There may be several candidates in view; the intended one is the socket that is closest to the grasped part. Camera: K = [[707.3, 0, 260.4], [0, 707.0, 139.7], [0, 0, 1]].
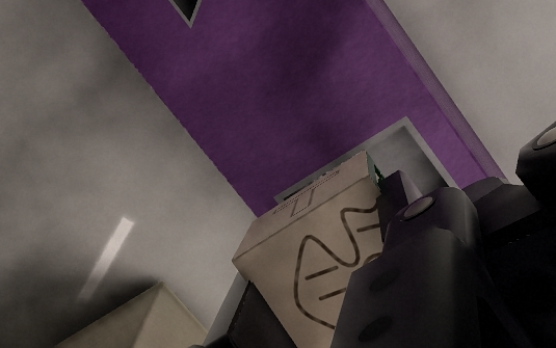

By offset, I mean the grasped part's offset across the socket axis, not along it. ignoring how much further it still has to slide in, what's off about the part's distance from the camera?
it's too close
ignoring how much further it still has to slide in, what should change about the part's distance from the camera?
make it farther
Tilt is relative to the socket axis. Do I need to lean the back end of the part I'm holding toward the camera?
No.
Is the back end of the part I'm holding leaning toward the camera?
Yes.
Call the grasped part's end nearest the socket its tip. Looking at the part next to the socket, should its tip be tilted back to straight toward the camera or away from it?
Its tip should be tilted back toward the camera.
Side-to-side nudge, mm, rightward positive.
8.3 mm
